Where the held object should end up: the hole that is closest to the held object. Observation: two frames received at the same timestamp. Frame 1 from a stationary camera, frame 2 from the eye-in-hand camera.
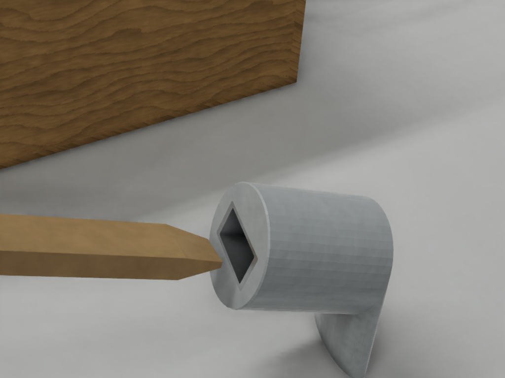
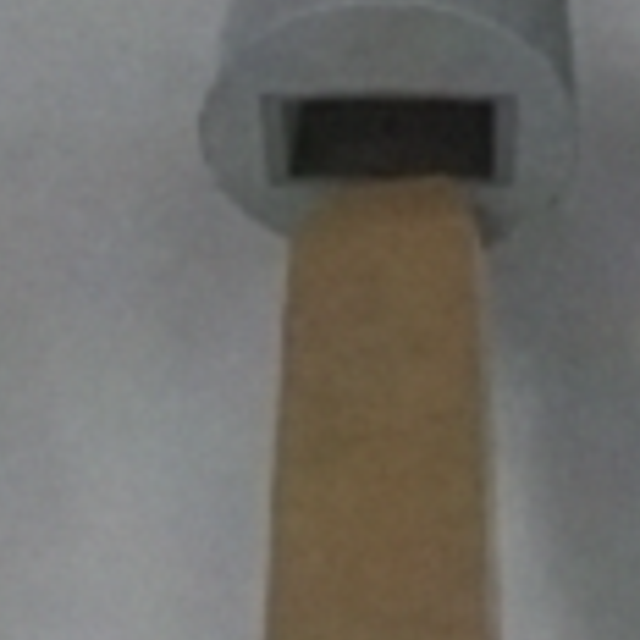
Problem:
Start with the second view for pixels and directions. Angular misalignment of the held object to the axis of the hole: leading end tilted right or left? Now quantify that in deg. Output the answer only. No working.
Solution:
1.5 degrees left
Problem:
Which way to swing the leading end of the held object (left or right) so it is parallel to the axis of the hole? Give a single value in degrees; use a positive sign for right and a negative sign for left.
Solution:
1.5
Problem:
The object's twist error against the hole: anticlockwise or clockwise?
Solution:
The twist error is anticlockwise.
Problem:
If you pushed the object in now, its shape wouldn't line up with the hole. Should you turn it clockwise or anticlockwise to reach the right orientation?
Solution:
Turn it clockwise.
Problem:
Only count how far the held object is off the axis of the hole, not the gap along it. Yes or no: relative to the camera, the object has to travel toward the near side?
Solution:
Yes
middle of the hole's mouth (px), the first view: [236, 245]
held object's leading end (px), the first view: [214, 253]
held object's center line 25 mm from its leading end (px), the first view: [136, 249]
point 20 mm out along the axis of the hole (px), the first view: [174, 240]
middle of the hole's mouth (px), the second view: [389, 138]
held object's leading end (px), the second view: [389, 189]
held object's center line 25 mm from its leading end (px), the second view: [387, 311]
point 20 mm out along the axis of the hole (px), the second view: [383, 227]
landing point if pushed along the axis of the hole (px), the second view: [390, 165]
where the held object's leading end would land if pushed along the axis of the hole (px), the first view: [231, 254]
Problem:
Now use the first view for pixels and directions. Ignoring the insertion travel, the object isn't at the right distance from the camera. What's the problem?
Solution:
It's too far from the camera.
